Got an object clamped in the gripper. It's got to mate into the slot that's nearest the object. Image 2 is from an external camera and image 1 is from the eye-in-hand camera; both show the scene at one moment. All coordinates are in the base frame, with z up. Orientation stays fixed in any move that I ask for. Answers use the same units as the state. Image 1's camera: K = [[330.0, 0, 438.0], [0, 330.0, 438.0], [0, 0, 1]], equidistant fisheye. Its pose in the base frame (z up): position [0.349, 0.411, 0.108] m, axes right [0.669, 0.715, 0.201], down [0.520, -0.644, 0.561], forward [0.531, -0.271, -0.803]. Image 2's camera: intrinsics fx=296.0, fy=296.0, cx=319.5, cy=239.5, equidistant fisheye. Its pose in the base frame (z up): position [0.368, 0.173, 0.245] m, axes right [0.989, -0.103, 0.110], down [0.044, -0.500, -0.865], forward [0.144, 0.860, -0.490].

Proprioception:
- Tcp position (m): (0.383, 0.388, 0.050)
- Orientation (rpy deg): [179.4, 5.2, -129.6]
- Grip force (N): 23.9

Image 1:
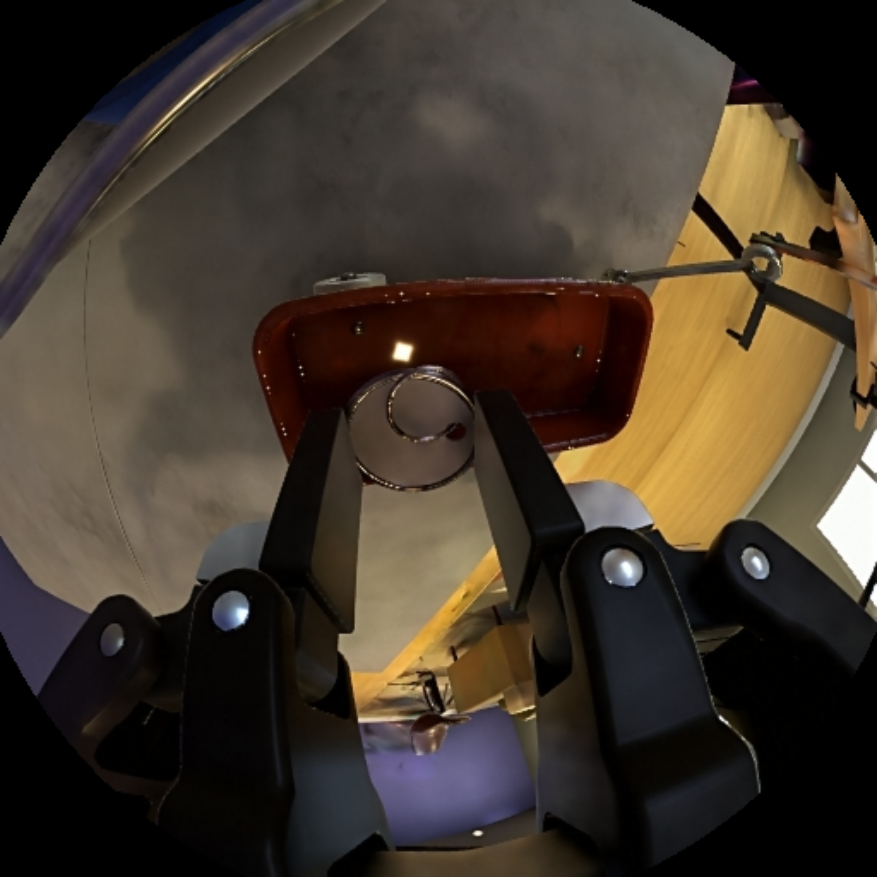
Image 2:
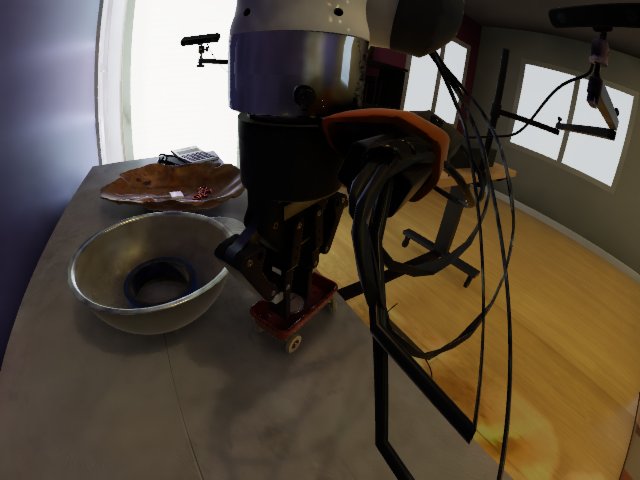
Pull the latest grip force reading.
23.9 N

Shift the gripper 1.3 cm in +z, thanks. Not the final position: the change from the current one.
(0.000, 0.000, 0.013)

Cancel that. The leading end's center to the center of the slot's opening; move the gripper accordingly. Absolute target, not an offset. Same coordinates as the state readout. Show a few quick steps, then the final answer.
Now at (0.383, 0.388, 0.050)
Move by (0.008, 0.017, -0.006)
x: 0.383 + 0.008 = 0.391
y: 0.388 + 0.017 = 0.405
z: 0.050 - 0.006 = 0.044
Answer: (0.391, 0.405, 0.044)
